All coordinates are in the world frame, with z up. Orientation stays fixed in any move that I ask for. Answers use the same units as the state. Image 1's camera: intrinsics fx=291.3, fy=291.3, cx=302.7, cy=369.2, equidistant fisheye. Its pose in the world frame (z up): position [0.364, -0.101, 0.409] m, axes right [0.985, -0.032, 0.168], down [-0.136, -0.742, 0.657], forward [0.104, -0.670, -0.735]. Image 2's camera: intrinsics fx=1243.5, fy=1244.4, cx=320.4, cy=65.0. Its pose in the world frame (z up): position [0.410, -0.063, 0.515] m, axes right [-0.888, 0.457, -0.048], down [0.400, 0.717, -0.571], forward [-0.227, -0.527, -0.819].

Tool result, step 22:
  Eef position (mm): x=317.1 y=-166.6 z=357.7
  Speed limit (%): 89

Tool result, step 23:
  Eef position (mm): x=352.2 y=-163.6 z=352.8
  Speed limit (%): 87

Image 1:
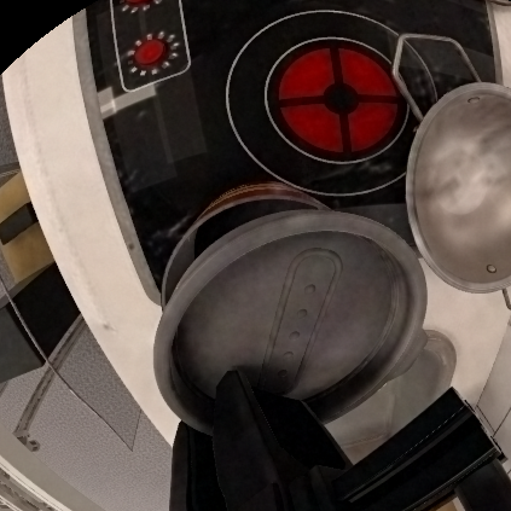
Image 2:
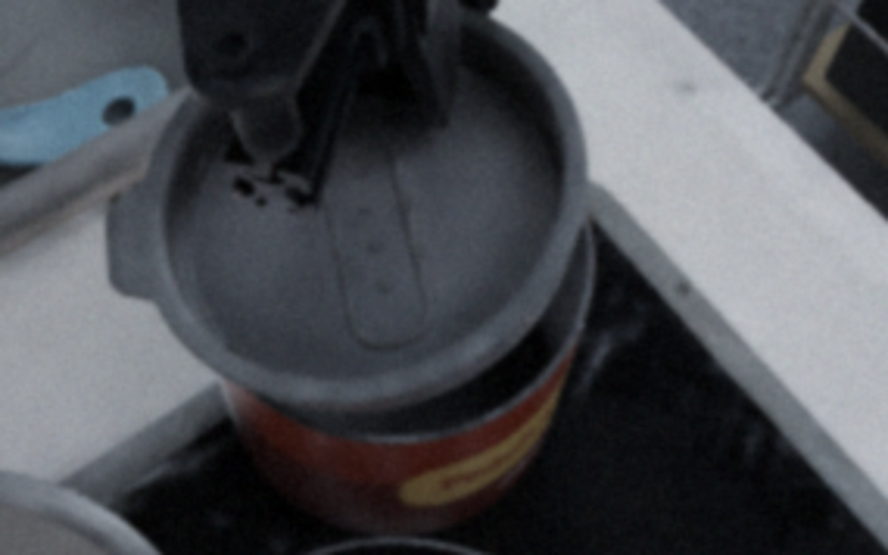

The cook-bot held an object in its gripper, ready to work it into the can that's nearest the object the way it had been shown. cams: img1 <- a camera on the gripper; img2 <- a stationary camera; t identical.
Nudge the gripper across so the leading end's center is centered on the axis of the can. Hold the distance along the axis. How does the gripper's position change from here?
x=-3.9 y=-1.2 z=0.0
